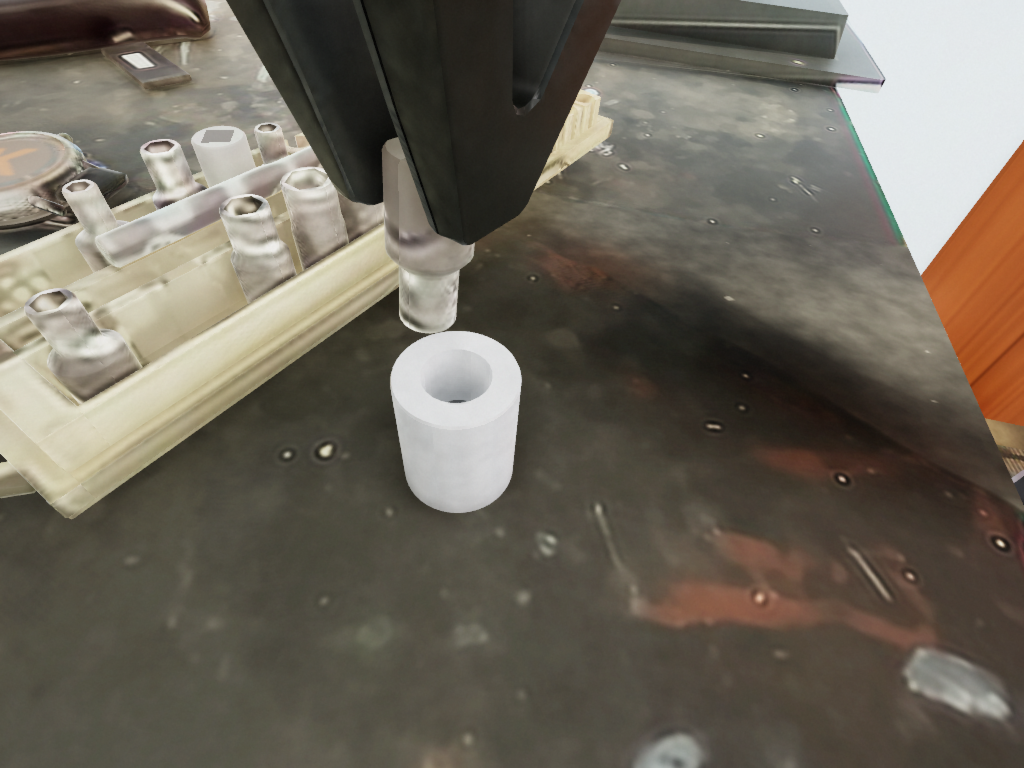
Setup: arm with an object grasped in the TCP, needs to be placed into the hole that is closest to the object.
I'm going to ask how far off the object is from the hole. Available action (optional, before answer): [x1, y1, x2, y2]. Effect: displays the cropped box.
[250, 120, 590, 460]
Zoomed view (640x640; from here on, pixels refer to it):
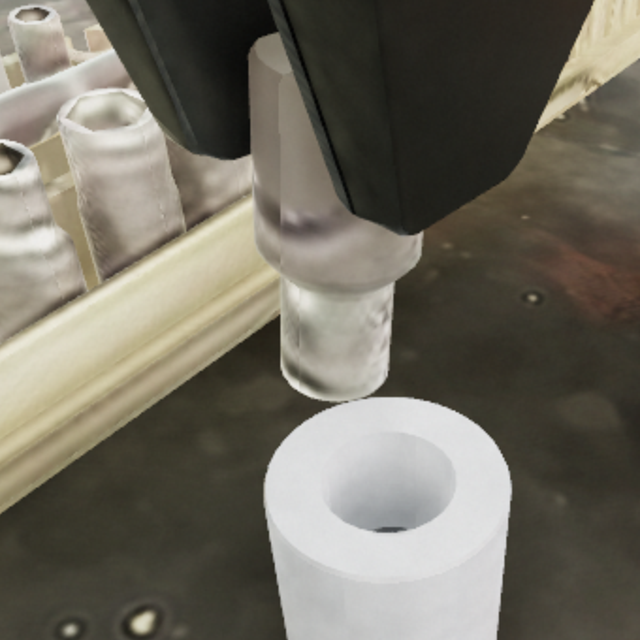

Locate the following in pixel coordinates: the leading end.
(334, 371)

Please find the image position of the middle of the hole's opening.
(388, 480)

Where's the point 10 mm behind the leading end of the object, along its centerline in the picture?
(338, 260)

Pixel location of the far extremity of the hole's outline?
(384, 431)

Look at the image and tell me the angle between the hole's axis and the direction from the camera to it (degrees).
42 degrees

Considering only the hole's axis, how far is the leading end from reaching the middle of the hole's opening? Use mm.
18.1 mm

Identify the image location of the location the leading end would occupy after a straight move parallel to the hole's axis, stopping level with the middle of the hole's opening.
(346, 517)

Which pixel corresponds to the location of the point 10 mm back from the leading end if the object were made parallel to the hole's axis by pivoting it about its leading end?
(326, 267)

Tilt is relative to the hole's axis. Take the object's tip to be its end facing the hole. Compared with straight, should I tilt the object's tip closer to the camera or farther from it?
Farther from the camera.

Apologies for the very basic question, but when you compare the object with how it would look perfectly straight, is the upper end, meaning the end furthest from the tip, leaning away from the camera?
Yes

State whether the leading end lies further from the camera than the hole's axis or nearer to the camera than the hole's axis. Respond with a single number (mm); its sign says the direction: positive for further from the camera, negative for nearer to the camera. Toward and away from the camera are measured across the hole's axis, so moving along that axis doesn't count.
-4.4

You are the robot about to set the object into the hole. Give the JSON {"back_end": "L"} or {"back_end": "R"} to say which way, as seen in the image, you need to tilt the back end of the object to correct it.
{"back_end": "L"}

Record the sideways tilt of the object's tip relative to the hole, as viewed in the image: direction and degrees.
Left, 5°

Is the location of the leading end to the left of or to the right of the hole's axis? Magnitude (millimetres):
left, 4.1 mm

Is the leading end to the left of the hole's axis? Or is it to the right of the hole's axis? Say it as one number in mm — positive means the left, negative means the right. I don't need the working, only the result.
+4.1

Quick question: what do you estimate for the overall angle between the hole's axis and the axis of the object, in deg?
7 degrees
